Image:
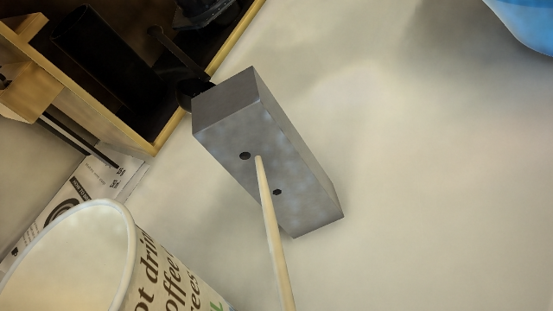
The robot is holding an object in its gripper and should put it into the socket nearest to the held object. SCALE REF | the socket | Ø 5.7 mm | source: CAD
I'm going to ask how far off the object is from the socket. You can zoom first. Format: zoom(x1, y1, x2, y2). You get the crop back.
zoom(220, 120, 320, 220)
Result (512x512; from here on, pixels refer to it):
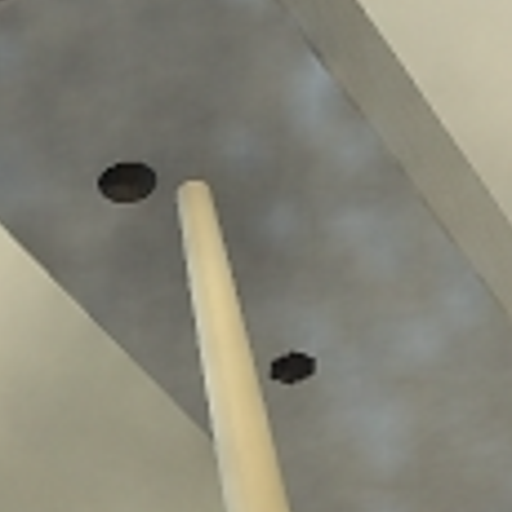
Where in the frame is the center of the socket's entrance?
(127, 182)
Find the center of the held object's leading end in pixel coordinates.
(192, 191)
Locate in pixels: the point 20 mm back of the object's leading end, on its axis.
(220, 327)
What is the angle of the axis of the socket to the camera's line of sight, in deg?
45
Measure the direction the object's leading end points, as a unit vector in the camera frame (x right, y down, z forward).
[-0.16, -0.61, 0.77]
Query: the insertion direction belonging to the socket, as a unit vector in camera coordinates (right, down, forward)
[-0.16, -0.70, 0.70]
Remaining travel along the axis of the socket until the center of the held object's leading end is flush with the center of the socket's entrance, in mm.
1.4 mm
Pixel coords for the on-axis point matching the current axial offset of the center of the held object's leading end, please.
(129, 192)
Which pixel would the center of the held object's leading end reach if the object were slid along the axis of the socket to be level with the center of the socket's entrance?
(191, 181)
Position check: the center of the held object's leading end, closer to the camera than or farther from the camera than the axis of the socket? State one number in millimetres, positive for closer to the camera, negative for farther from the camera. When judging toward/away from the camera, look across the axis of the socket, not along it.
-1.3
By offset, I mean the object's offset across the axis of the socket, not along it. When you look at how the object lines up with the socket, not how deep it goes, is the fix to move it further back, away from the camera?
No
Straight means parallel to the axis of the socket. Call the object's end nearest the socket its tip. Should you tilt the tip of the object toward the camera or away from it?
toward
